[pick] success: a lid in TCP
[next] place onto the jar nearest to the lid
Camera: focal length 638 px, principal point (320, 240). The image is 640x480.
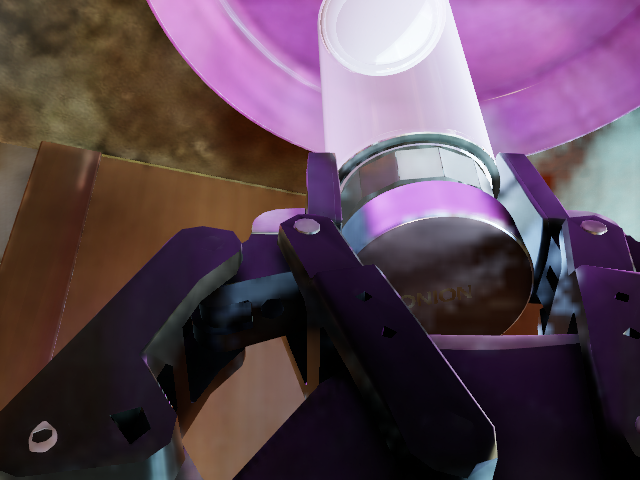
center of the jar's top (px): (419, 229)
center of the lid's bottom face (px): (424, 259)
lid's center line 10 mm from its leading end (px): (432, 288)
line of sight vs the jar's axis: 52 degrees
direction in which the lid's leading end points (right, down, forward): [-0.03, -0.61, 0.79]
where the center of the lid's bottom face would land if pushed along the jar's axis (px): (419, 229)
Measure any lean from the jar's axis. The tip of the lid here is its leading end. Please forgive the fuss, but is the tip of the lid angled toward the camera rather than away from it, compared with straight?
No
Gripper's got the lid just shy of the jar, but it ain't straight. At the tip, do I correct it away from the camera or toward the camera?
Toward
